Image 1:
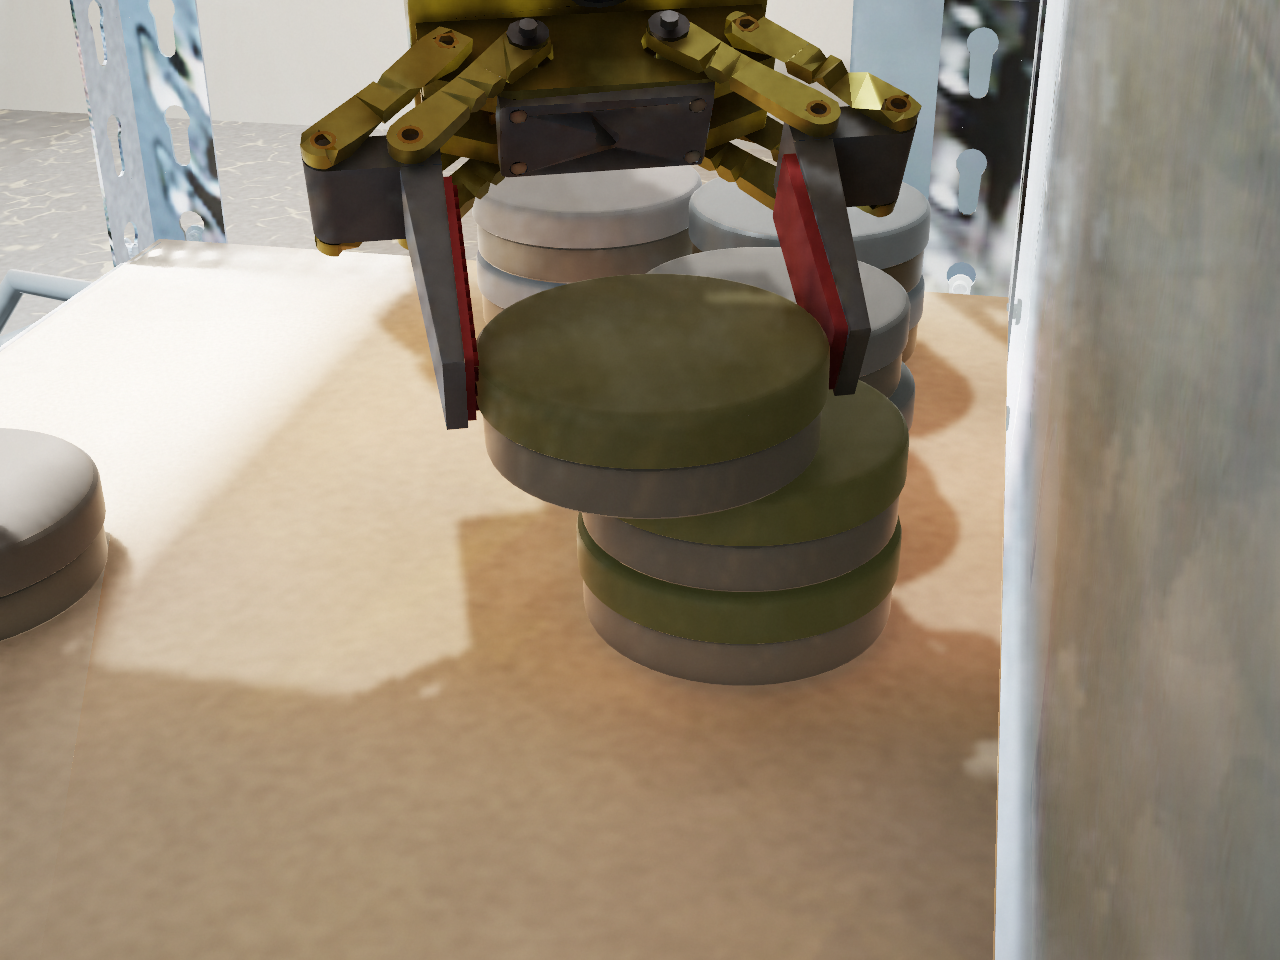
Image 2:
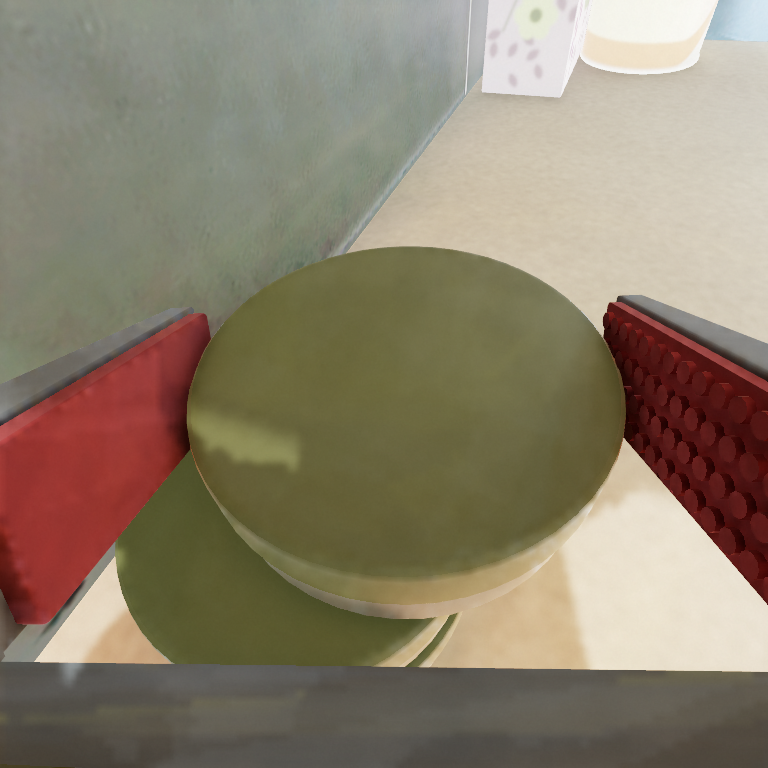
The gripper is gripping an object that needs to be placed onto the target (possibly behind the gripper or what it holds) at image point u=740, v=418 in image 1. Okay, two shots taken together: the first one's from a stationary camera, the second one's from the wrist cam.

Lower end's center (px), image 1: [652, 437]
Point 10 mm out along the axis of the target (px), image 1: [741, 380]
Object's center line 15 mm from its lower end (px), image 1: [651, 378]
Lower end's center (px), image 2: [403, 438]
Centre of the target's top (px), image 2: [299, 478]
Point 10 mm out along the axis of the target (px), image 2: [289, 453]
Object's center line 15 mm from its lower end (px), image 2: [402, 395]
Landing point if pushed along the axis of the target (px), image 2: [403, 442]
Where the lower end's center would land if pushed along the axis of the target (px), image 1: [652, 442]

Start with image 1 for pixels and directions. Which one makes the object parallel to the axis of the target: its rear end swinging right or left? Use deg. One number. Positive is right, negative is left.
+1

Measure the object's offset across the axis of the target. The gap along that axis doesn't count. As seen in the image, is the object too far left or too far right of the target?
Too far left

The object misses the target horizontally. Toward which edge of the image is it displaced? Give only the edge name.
left

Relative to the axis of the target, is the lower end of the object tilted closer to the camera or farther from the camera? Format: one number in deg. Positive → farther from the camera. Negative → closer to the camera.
+1

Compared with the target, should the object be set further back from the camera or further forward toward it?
Further back
